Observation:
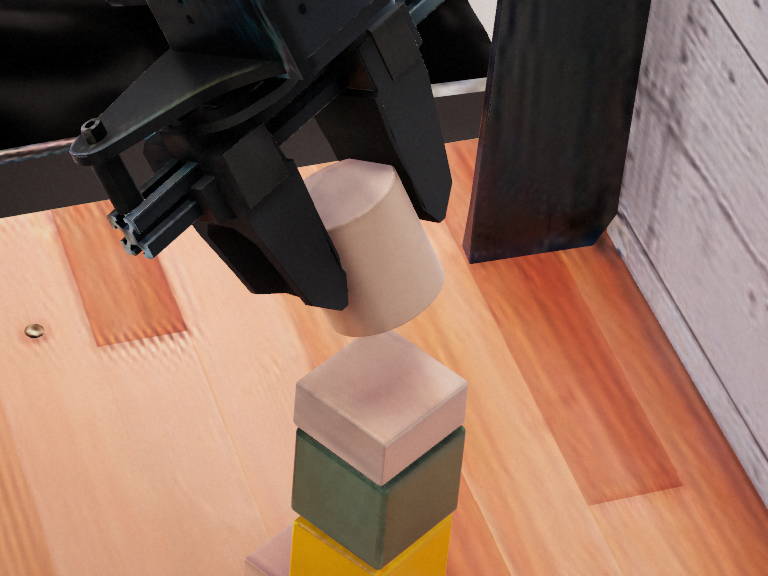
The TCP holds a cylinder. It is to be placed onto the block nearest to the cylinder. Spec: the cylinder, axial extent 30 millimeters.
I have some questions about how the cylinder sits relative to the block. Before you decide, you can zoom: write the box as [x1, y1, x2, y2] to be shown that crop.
[100, 60, 560, 520]
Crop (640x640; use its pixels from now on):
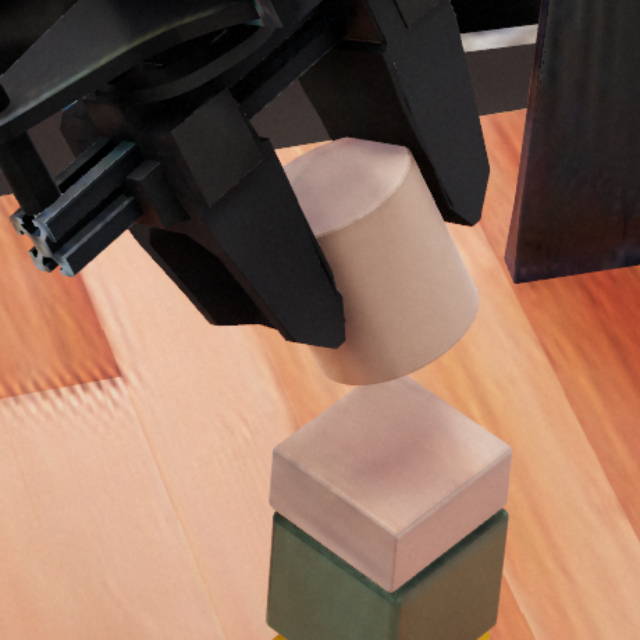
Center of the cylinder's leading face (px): [398, 331]
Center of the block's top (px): [392, 446]
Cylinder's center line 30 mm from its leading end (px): [327, 186]
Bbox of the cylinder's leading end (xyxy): [318, 276, 480, 387]
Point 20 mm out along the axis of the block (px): [399, 361]
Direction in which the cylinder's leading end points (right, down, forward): [0.38, 0.78, 0.50]
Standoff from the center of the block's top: 26.6 mm
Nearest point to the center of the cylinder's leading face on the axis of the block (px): [402, 332]
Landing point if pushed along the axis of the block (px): [389, 445]

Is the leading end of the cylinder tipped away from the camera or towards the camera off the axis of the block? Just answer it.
Towards

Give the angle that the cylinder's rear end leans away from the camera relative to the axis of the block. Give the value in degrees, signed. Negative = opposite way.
9

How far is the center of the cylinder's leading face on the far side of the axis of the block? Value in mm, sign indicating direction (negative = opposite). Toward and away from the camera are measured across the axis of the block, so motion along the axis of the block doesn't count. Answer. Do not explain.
0.2
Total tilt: 28°
